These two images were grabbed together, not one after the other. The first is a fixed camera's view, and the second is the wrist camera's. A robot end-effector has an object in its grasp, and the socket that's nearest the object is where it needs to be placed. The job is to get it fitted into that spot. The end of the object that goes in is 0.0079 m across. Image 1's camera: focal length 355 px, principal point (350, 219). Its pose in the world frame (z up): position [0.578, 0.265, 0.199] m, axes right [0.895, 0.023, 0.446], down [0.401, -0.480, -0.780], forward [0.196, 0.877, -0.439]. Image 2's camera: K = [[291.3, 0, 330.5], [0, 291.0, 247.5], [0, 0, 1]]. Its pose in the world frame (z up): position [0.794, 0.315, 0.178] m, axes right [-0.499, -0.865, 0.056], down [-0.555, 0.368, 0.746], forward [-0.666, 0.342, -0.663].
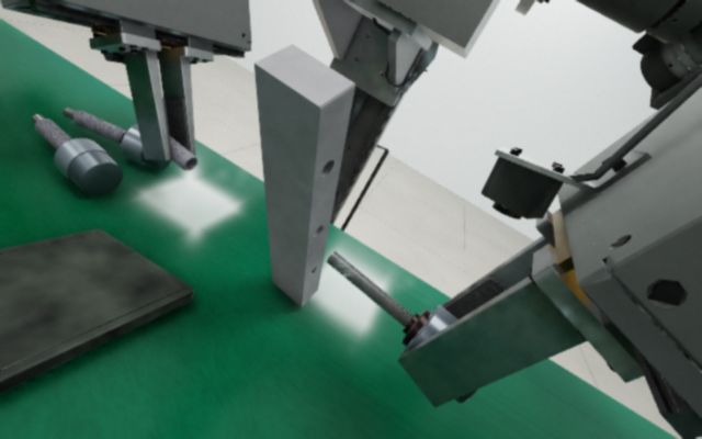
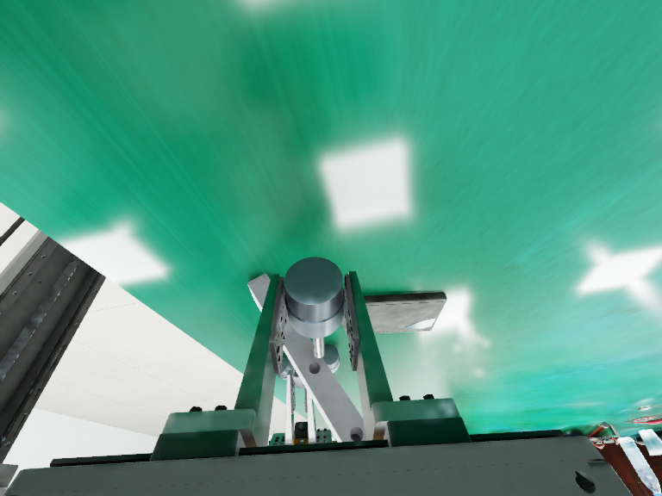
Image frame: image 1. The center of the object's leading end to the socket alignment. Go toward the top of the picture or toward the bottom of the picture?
up
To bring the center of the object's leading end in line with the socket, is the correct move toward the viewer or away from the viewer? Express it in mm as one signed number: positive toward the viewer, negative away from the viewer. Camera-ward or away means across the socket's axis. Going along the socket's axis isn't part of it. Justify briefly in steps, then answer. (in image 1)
Image 1: leading end at (331, 257), socket at (319, 230)
Image 2: leading end at (319, 352), socket at (314, 368)
Let g be the gap along the axis, d the offset away from image 1's camera, and s the offset downward in image 1
s ≈ 6.9 mm
In image 1 it looks 14.0 mm out along the axis: 0.95 g + 0.3 d - 0.01 s = 14.0
In image 2 it looks 5.2 mm across the axis (right is positive): -0.75 d + 0.67 s = 5.2
Solving: g = 15.1 mm, d = -0.8 mm
Answer: -0.8
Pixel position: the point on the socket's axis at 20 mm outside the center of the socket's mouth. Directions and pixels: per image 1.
(346, 252)
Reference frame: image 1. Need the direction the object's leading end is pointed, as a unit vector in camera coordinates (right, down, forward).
[-0.76, -0.59, 0.27]
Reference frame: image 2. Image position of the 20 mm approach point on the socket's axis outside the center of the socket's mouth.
(312, 358)
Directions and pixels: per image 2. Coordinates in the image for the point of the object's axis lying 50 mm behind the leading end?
(316, 319)
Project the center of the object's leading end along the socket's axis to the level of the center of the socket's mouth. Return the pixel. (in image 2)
(320, 360)
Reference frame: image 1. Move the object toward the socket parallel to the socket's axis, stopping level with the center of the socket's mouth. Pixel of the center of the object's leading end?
(310, 240)
